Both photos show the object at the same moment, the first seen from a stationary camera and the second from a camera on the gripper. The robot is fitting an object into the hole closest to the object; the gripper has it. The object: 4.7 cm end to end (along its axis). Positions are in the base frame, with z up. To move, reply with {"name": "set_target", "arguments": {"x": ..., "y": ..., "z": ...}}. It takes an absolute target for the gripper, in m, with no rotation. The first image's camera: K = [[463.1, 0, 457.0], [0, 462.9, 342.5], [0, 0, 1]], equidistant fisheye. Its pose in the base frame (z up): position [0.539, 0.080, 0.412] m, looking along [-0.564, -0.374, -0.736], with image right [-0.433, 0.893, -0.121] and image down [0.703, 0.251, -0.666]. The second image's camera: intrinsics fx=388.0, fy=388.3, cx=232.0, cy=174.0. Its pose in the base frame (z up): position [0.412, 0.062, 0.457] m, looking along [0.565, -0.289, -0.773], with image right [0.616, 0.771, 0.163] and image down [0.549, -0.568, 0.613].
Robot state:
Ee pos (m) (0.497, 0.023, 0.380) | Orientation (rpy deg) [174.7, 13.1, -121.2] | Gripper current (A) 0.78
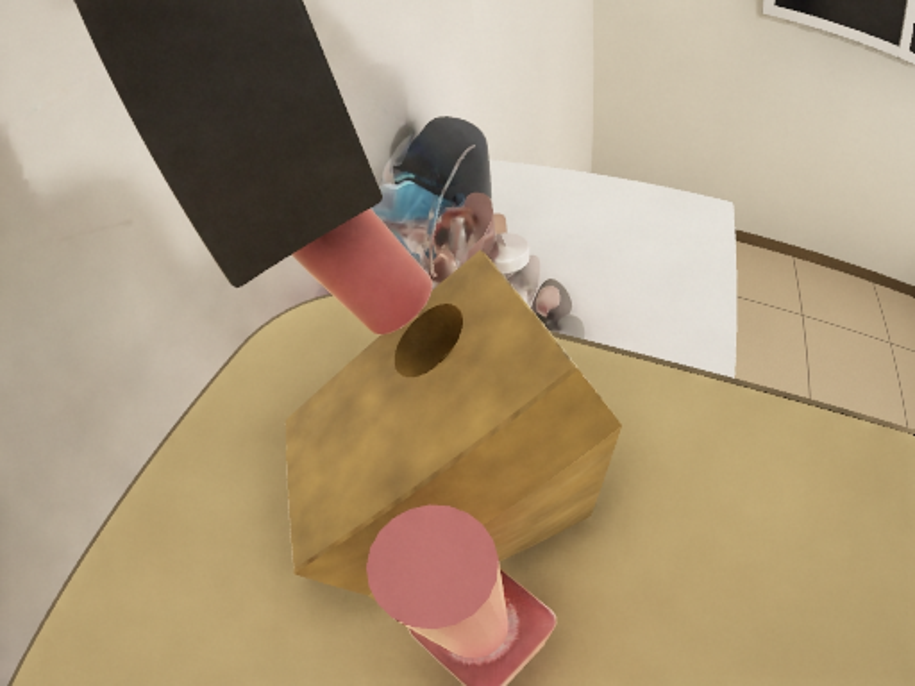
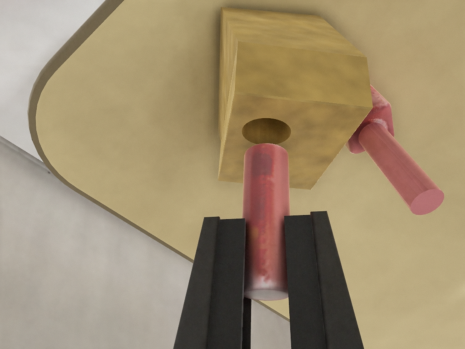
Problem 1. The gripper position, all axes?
(0.497, 0.023, 0.380)
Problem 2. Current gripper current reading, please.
0.78 A
